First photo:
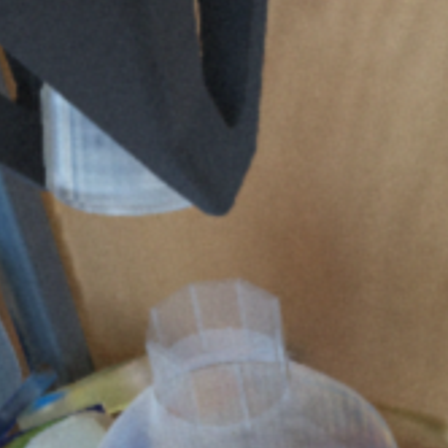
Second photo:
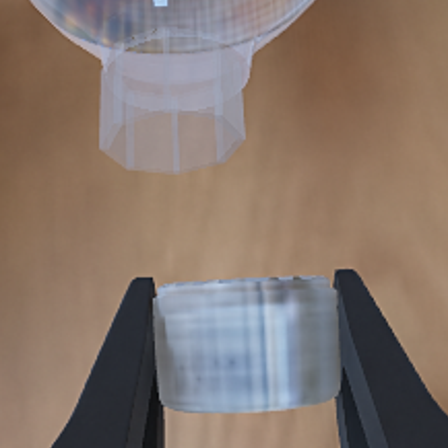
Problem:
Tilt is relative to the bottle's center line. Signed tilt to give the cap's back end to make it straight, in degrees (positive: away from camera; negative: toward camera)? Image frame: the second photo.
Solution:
-16°

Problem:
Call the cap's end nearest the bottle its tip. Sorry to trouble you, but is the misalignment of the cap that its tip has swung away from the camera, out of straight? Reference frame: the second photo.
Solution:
No

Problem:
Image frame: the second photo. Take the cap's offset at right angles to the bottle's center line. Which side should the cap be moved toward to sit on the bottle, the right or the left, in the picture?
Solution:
left

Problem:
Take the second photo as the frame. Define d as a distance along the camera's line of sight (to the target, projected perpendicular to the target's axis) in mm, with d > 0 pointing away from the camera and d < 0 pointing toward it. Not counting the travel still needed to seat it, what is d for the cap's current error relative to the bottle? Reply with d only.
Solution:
1

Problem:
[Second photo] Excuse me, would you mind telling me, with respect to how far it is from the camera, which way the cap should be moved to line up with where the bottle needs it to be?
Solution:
Nearer the camera
